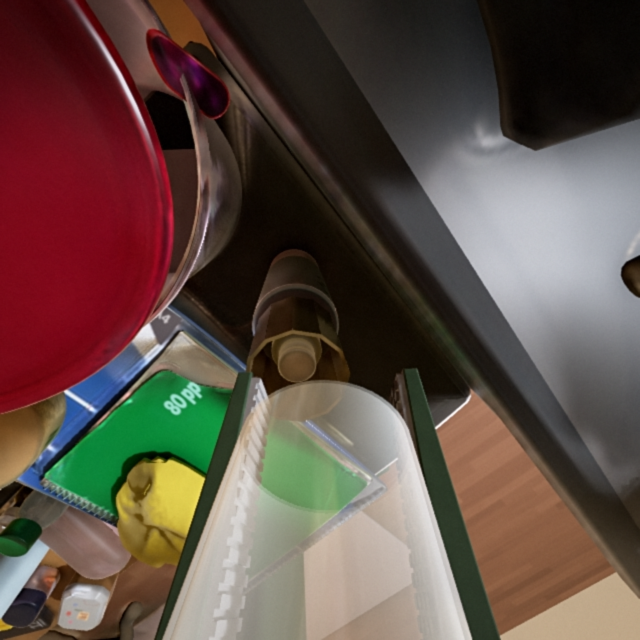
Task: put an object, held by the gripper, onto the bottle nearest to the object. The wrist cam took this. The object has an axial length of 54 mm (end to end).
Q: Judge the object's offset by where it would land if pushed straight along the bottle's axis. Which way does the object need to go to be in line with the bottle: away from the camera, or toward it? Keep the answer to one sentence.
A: It needs to go toward the camera.

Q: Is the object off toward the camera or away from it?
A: away

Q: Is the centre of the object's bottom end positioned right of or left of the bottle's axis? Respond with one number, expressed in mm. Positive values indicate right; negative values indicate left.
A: 6.6

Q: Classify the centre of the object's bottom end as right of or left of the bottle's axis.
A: right

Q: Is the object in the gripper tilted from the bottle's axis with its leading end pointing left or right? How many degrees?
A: 7° right
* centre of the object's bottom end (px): [324, 452]
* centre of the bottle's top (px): [297, 379]
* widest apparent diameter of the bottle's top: 105 px
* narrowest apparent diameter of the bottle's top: 90 px
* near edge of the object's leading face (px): [319, 379]
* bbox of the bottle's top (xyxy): [244, 331, 349, 421]
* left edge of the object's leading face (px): [240, 453]
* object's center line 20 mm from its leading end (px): [322, 524]
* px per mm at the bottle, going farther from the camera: 2.2
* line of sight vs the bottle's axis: 32°
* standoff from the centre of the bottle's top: 38.0 mm
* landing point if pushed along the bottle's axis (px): [314, 379]
